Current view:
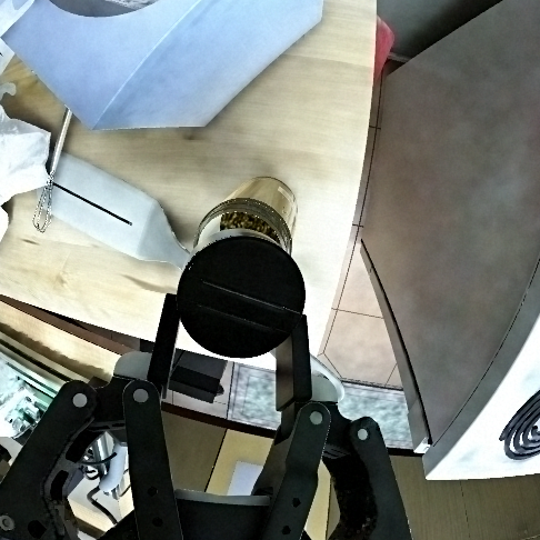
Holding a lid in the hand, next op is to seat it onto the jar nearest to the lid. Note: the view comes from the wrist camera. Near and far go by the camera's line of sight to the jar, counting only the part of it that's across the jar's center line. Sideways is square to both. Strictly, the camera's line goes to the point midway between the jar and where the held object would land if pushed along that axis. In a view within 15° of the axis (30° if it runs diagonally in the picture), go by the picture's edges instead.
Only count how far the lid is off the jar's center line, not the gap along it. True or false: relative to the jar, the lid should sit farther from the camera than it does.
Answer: False
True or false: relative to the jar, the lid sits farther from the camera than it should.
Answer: True
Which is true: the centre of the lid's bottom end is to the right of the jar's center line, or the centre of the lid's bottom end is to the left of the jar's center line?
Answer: Right
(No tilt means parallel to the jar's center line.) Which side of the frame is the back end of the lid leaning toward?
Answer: Right
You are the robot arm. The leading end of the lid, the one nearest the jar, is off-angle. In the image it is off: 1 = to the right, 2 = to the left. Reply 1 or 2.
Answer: 2
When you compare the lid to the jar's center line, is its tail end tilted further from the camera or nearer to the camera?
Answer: Nearer
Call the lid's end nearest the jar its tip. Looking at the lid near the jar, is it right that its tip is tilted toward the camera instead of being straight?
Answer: No
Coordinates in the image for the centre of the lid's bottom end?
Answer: [237, 285]
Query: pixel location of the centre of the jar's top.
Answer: [238, 255]
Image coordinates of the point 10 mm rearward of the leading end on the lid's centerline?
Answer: [240, 293]
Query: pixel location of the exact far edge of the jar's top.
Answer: [220, 292]
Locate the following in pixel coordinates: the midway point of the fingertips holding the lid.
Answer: [233, 312]
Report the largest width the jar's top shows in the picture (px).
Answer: 97
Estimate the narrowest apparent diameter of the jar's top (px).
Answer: 88
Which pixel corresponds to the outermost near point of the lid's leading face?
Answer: [261, 232]
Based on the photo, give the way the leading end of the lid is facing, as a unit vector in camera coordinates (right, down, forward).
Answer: [-0.01, -0.27, 0.96]
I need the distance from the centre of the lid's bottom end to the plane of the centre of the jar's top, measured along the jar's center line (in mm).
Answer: 12.6
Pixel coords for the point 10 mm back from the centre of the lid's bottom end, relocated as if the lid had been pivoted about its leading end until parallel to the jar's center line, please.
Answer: [232, 297]
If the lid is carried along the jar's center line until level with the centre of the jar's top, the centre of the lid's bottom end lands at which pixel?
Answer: [243, 273]
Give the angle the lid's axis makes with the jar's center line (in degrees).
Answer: 20
